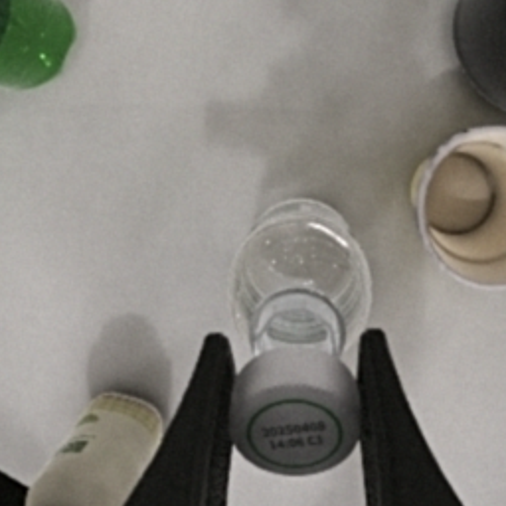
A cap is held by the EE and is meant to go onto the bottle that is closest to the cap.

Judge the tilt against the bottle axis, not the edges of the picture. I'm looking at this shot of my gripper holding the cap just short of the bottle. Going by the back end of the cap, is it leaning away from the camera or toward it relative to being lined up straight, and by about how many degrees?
Away from the camera, 17°
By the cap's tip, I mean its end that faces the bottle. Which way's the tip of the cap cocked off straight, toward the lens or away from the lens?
Toward
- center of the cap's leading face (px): (295, 395)
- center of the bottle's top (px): (296, 348)
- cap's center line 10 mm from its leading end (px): (295, 422)
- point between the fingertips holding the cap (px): (295, 351)
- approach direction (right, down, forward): [0.02, -0.34, 0.94]
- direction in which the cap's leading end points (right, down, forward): [0.03, -0.60, 0.80]
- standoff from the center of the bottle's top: 34 mm
